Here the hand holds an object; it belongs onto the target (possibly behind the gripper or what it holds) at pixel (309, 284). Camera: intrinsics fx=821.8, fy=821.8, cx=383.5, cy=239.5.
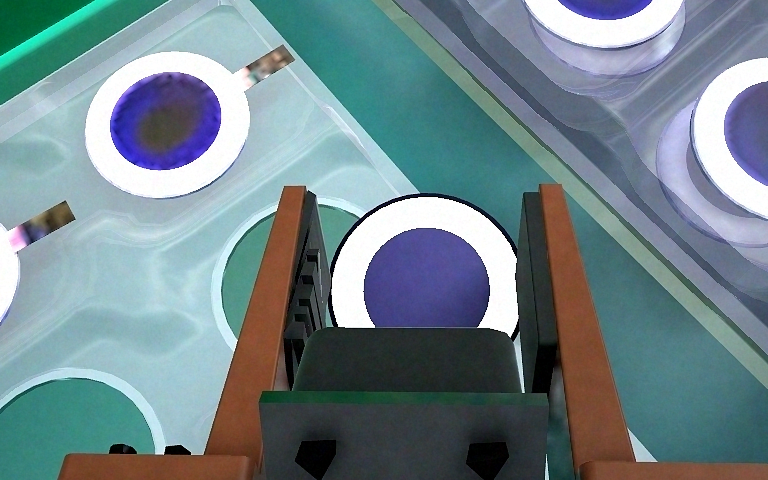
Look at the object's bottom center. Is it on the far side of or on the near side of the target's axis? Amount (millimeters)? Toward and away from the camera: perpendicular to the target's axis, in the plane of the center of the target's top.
9.8 mm to the near side

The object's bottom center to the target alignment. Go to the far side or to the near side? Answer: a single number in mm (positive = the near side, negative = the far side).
-9.8

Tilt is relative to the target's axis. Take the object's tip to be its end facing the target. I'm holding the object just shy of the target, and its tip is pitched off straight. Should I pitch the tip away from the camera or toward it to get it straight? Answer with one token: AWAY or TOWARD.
TOWARD

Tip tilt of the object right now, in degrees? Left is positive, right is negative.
-4°
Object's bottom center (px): (426, 290)
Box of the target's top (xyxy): [211, 195, 406, 383]
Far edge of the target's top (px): (299, 194)
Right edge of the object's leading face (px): (524, 276)
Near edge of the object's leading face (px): (442, 390)
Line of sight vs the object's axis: 9°
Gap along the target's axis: 14.8 mm
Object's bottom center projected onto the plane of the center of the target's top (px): (424, 309)
